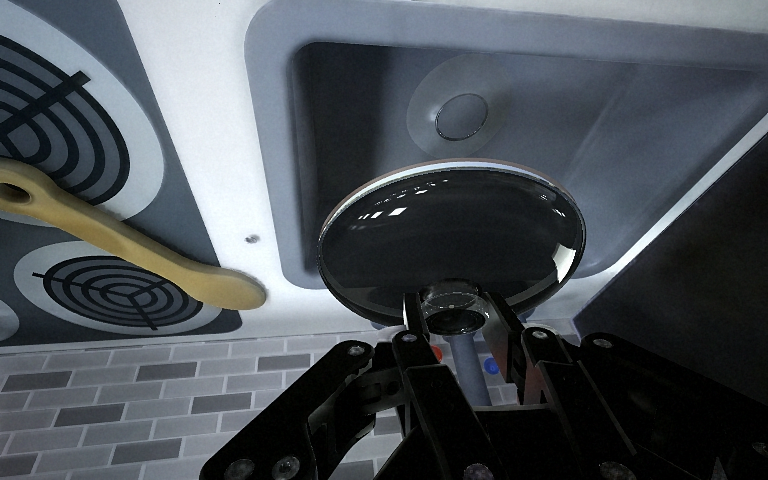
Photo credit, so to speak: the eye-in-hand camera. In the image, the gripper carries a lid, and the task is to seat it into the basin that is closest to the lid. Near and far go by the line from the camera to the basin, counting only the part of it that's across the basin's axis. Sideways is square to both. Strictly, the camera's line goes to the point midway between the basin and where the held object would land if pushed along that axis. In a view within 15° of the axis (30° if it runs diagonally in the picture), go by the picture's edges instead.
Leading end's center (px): (445, 256)
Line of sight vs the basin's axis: 49.7°
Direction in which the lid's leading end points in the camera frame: [-0.01, -0.79, 0.61]
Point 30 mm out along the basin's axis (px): (516, 235)
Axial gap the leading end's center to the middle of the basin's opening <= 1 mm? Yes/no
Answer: No
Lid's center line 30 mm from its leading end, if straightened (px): (460, 310)
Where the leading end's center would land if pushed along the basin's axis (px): (428, 198)
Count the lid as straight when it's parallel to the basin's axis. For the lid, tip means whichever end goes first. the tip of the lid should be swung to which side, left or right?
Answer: left
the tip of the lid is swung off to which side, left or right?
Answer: right
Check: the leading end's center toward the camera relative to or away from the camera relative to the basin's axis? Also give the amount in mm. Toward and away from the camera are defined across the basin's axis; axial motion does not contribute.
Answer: Toward, 19.1 mm
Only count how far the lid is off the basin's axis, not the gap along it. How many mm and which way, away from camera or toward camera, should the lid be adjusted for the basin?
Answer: 19.1 mm away from the camera.
